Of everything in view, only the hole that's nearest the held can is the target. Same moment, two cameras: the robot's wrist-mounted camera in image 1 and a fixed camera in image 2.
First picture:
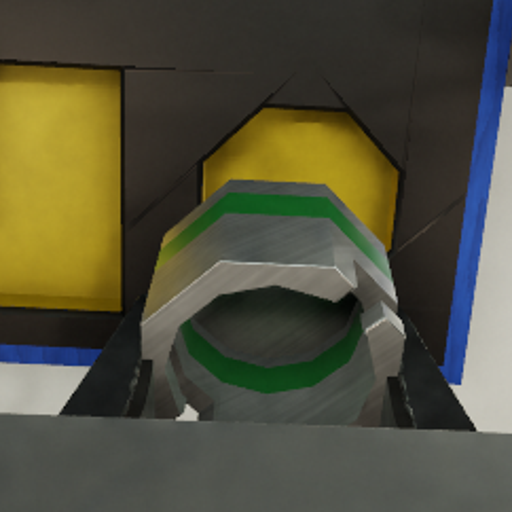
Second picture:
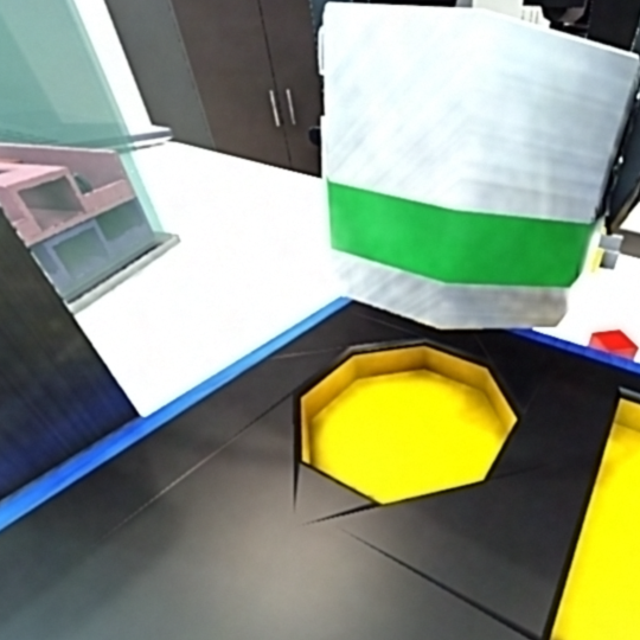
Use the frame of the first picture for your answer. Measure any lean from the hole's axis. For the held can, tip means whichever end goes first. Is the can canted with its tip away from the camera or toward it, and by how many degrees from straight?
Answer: Tip toward the camera, 11°
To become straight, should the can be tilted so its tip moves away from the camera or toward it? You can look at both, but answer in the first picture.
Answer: It should be tilted so its tip moves away from the camera.
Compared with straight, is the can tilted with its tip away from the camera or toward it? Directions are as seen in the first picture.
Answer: It's tilted with its tip toward the camera.
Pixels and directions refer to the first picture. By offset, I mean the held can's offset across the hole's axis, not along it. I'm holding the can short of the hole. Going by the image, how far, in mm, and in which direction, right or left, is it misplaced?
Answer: 6.2 mm, left
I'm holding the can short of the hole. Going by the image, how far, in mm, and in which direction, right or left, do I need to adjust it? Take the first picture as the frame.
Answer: 6.2 mm, right
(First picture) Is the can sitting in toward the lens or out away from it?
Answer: out
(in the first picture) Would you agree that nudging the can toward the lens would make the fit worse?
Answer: No
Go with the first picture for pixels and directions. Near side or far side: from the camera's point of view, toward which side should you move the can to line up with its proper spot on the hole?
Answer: Near side
